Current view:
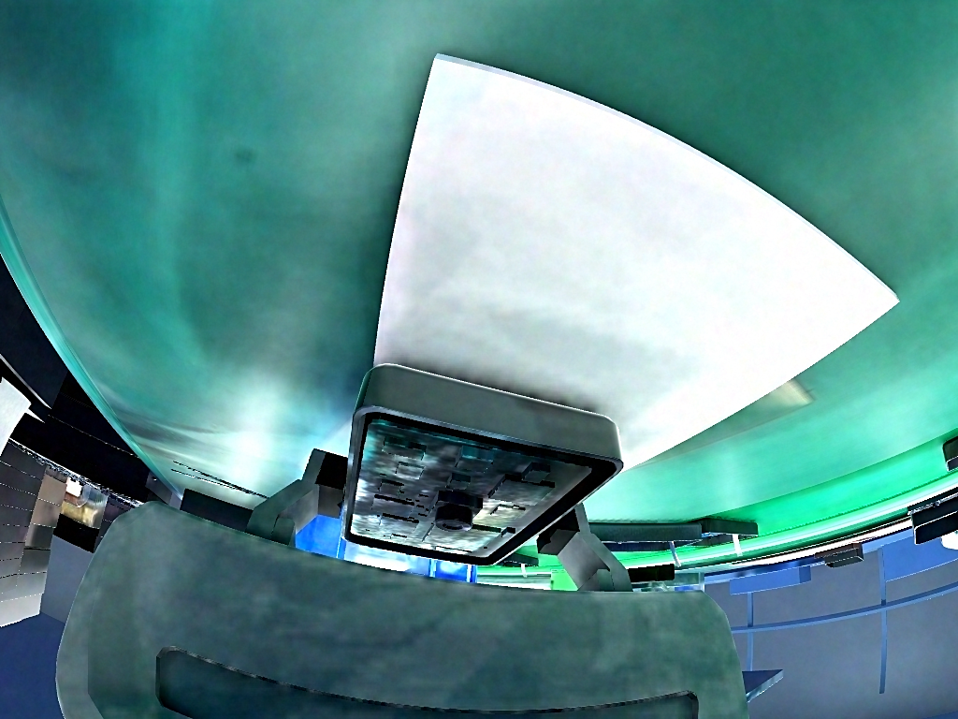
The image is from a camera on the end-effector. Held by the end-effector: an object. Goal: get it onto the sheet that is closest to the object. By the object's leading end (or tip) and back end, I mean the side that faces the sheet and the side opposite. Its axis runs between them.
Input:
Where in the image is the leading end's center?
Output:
[451, 478]
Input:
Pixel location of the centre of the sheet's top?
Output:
[520, 441]
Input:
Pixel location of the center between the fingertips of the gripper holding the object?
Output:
[449, 488]
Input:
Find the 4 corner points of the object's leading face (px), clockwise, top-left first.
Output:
[373, 354], [620, 415], [491, 537], [349, 510]
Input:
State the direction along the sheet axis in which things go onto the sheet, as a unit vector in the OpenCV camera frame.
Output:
[0.09, -0.85, 0.52]
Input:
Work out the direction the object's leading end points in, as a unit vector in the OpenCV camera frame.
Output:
[0.06, -0.73, 0.68]
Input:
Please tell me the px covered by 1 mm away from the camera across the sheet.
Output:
0.9
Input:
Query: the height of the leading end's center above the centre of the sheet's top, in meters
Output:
0.015
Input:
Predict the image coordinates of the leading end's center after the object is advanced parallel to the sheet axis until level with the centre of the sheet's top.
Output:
[455, 443]
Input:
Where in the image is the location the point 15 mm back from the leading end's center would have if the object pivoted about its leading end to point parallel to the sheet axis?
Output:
[447, 516]
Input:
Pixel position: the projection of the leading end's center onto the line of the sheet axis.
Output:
[518, 478]
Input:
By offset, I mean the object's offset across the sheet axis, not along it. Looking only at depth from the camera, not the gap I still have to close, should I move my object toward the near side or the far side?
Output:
Toward the near side.
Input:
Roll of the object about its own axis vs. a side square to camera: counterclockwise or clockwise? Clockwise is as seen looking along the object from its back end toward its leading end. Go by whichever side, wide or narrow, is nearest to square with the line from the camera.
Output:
clockwise
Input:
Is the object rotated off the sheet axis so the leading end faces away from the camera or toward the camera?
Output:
away
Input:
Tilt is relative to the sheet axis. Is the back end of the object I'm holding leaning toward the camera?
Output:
Yes.
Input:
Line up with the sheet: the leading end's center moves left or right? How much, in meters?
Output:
0.025 m right
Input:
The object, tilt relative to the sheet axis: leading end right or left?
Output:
left
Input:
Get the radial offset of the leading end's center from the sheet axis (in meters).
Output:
0.026
